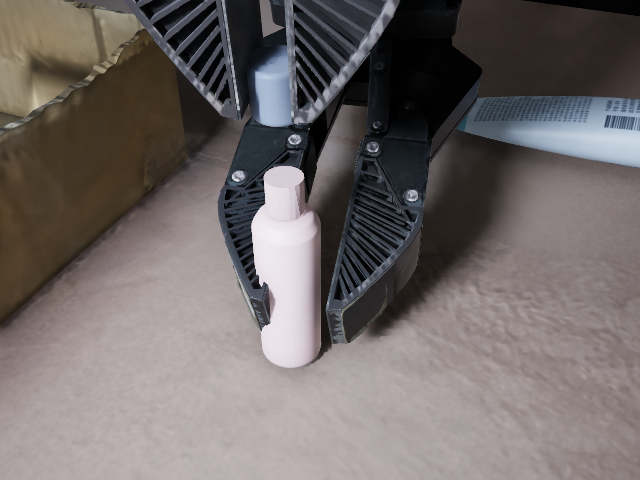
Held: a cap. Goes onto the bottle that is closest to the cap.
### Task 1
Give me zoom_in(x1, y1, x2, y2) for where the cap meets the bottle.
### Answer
zoom_in(170, 30, 420, 280)
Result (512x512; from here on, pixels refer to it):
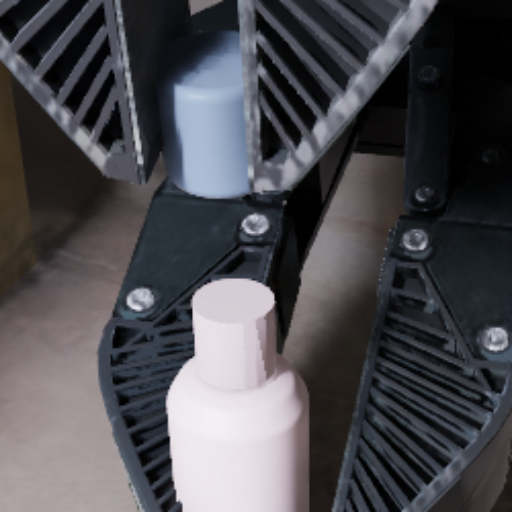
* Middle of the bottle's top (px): (233, 300)
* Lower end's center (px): (225, 165)
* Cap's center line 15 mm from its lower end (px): (214, 59)
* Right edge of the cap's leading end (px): (285, 161)
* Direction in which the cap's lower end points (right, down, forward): [0.04, 0.69, 0.73]
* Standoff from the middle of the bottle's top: 22 mm
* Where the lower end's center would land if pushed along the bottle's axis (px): (231, 310)
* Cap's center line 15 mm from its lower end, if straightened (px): (220, 51)
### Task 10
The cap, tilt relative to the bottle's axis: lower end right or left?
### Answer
Right
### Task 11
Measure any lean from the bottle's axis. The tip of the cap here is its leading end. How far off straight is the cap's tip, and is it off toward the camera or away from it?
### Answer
8°, away from the camera
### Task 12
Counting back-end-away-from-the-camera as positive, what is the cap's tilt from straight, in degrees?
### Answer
-8 degrees
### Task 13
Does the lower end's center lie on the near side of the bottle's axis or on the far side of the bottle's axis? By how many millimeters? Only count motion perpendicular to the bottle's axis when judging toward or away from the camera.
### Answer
Near side, 3 mm
